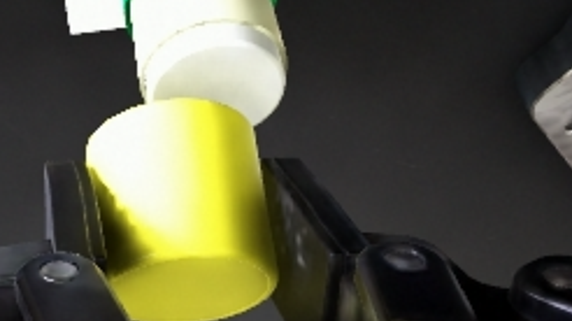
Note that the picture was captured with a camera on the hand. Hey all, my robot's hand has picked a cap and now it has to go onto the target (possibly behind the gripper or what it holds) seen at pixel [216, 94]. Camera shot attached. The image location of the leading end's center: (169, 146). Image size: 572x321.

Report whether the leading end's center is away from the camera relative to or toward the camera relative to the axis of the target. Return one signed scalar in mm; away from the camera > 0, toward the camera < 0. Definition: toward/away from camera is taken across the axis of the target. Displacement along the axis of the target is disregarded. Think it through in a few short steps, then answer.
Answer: Leading end at (169, 146), target at (216, 94)
Gap along the axis ≈ 7.0 mm
Pushed straight on, it lands at (165, 119)
Its miss has a component of 14.7 px away from the camera
Scale that way ≈ 3.8 px/mm
Offset = 14.7 / 3.8 = 3.9 mm
=> 3.9

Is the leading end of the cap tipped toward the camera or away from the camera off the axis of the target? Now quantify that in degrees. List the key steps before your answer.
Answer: If it were straight, the cap would be seen about 48° from end-on
It's seen about 58° from end-on
Its tail end leans 58 - 48 = 10° away from the camera, so its leading end points toward the camera
=> 10° toward
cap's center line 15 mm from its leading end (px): (178, 219)
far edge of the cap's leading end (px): (178, 186)
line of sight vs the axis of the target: 45°
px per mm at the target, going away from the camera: 3.9
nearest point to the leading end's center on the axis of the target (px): (222, 122)
